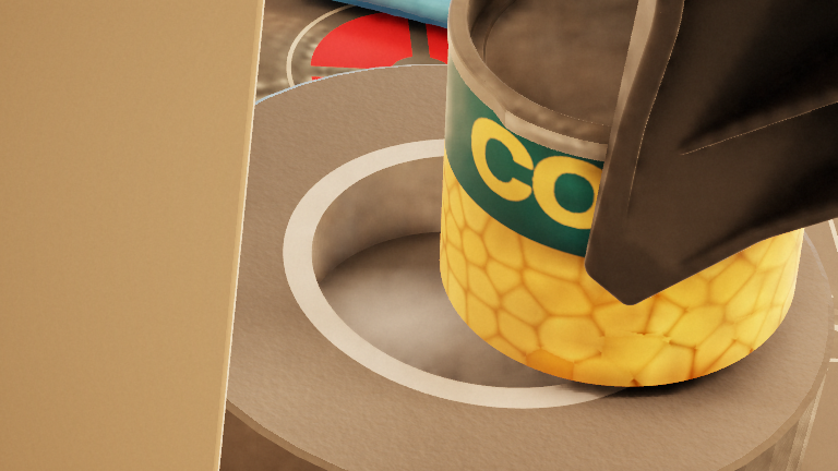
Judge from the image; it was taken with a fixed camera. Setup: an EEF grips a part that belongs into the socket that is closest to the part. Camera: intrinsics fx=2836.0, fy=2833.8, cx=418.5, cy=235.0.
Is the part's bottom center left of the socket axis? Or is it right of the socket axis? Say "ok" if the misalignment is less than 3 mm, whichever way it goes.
right
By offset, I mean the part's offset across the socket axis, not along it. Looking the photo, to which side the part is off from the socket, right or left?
Right
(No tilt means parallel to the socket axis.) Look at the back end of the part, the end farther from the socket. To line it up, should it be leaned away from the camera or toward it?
Away
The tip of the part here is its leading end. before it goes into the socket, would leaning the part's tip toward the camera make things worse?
no
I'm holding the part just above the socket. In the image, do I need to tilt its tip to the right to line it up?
No
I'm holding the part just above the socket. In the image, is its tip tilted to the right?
Yes
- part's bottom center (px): (617,264)
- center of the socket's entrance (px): (491,266)
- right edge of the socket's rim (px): (669,299)
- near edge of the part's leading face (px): (598,386)
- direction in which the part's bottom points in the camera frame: [-0.01, 0.75, 0.66]
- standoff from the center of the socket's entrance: 4 mm
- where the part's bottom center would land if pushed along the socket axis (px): (613,282)
